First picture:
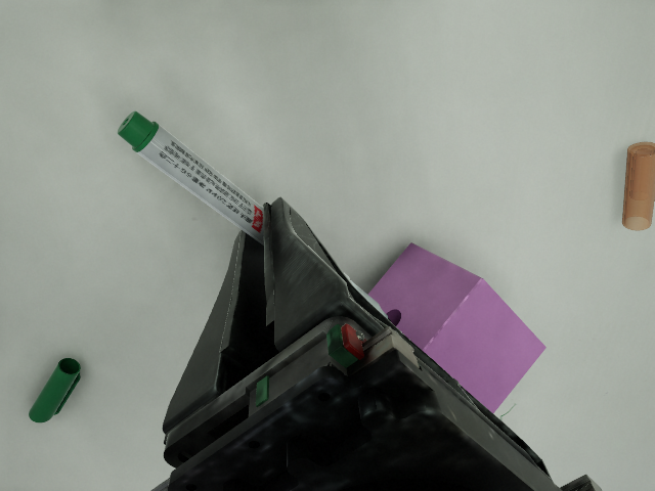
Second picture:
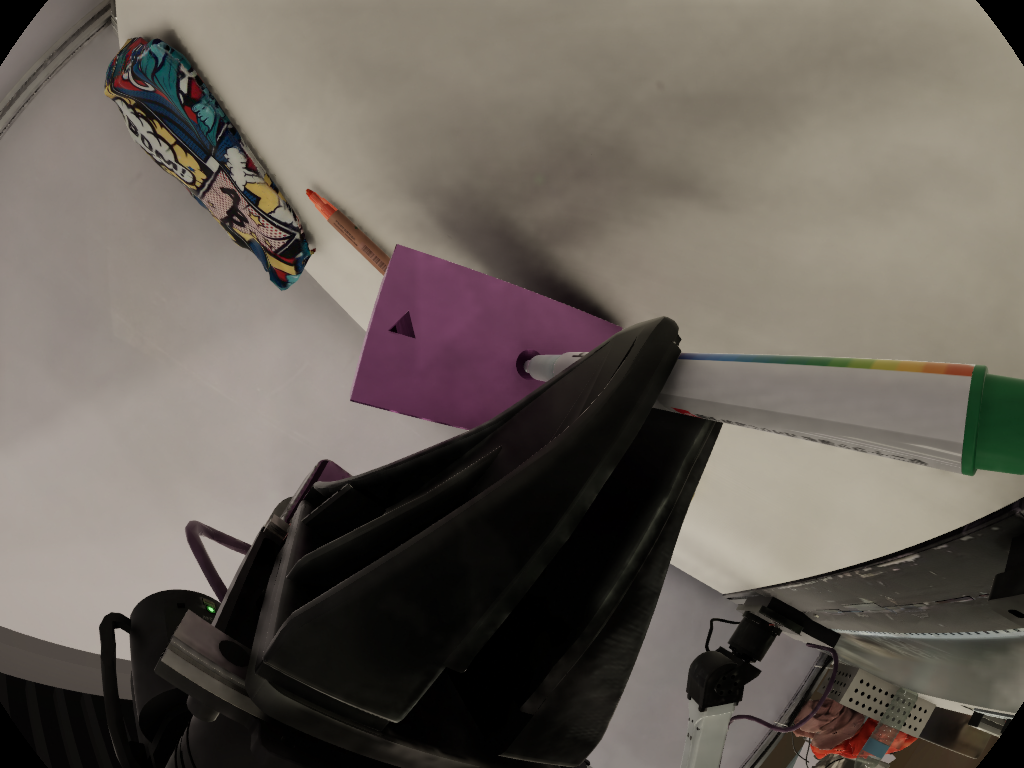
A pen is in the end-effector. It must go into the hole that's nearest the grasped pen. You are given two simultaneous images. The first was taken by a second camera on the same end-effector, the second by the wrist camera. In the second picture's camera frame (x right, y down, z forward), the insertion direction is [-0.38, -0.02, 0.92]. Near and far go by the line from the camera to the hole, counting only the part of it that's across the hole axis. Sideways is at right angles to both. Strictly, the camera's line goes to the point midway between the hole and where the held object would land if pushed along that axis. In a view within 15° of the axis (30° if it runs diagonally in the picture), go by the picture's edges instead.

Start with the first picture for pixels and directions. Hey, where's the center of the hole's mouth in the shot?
[391, 319]

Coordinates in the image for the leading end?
[389, 323]

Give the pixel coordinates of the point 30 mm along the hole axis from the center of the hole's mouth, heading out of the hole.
[347, 282]

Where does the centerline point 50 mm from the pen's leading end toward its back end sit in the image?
[313, 264]

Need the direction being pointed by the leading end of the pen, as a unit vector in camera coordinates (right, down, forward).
[0.64, 0.52, 0.56]

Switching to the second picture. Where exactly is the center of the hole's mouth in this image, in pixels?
[530, 364]

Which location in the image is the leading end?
[525, 366]

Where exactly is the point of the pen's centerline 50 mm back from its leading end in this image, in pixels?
[602, 374]

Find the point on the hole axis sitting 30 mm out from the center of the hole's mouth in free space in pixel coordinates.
[575, 362]

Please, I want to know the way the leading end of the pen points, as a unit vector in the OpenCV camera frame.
[-0.33, -0.08, 0.94]

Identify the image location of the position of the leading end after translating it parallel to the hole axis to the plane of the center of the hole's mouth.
[525, 366]

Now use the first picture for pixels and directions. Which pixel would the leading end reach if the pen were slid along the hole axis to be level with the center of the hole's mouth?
[389, 323]

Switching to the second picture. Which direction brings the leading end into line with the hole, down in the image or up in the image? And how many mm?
Up, 0.4 mm

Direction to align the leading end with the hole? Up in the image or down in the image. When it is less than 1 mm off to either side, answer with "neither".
neither

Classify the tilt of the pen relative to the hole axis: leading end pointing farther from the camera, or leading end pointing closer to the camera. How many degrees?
Farther, 4 degrees

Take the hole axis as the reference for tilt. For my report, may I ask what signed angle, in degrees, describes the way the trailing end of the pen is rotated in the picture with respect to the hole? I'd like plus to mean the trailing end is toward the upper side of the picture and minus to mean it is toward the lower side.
-3°

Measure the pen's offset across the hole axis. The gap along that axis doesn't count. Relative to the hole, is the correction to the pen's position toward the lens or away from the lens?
Away from the lens

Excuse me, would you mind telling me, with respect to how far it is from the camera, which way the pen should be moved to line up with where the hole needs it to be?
Farther from the camera
